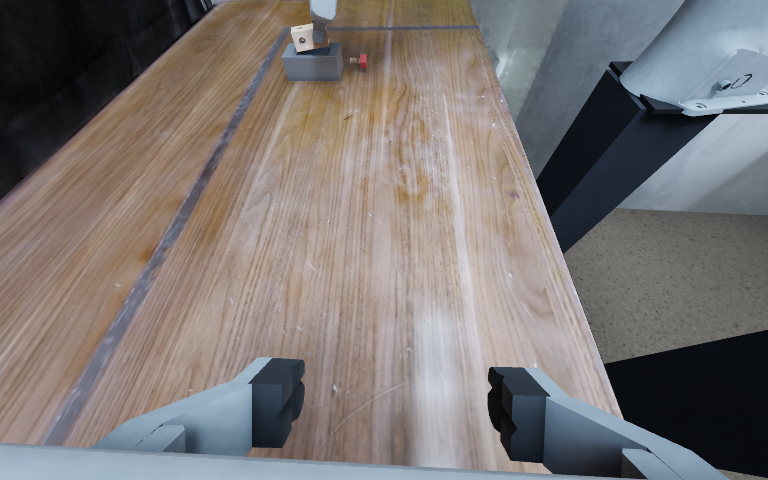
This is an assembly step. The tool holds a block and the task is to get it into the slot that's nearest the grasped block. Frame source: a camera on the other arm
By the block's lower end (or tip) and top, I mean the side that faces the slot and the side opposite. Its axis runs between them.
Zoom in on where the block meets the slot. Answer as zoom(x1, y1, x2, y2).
zoom(280, 0, 380, 100)
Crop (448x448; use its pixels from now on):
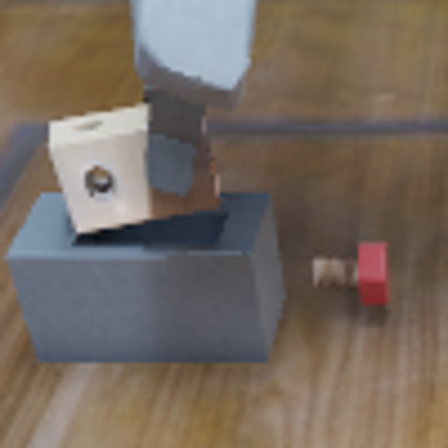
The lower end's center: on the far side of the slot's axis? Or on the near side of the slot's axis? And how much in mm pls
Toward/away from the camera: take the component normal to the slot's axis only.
Unclear from this view: probably between 9.0 mm to the near side and 9.0 mm to the far side. I'd look again from closer, or from another side.
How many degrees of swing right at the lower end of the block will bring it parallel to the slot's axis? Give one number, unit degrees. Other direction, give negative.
-4
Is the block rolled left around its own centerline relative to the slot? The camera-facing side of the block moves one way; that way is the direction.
No
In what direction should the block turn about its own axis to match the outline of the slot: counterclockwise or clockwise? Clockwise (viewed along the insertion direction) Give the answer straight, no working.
Clockwise
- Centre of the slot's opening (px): [151, 228]
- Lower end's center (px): [148, 208]
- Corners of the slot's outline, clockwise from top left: [88, 213], [228, 212], [217, 244], [72, 245]
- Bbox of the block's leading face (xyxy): [76, 182, 221, 234]
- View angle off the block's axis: 74 degrees
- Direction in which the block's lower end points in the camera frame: [0.10, 0.58, 0.81]
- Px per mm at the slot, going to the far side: 1.0
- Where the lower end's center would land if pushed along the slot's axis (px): [153, 230]
